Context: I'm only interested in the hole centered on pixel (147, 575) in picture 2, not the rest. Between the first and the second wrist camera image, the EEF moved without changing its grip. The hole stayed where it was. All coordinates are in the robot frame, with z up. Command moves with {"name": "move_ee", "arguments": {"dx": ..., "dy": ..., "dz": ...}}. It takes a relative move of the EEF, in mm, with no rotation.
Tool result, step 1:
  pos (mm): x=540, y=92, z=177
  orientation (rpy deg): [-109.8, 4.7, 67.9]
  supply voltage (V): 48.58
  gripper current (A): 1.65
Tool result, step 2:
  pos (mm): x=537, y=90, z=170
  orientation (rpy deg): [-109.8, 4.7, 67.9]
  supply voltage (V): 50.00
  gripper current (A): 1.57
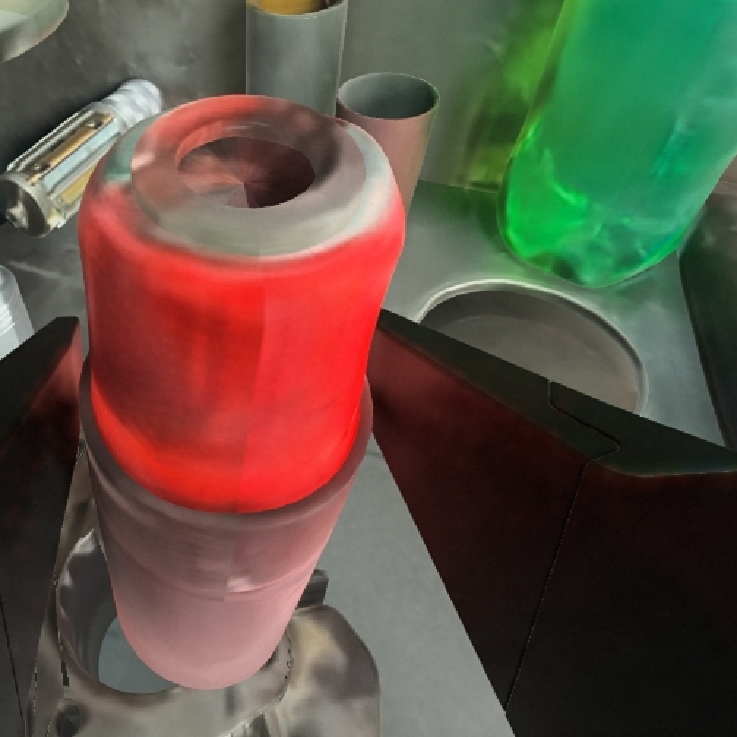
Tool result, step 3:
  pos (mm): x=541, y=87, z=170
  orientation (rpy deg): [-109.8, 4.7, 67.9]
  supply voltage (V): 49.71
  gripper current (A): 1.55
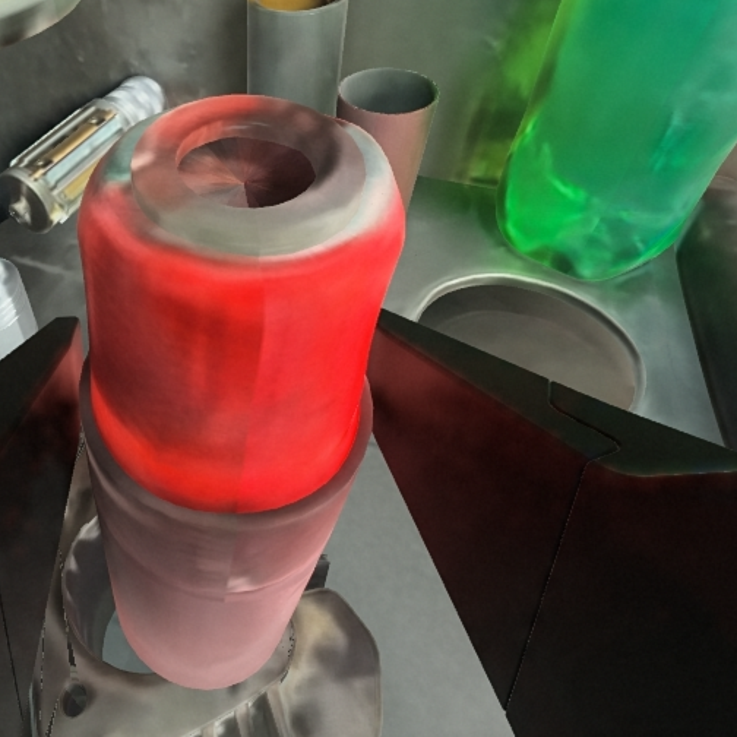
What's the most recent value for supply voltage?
49.71 V

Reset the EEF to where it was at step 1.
{"name": "move_ee", "arguments": {"dx": -1, "dy": 5, "dz": 7}}
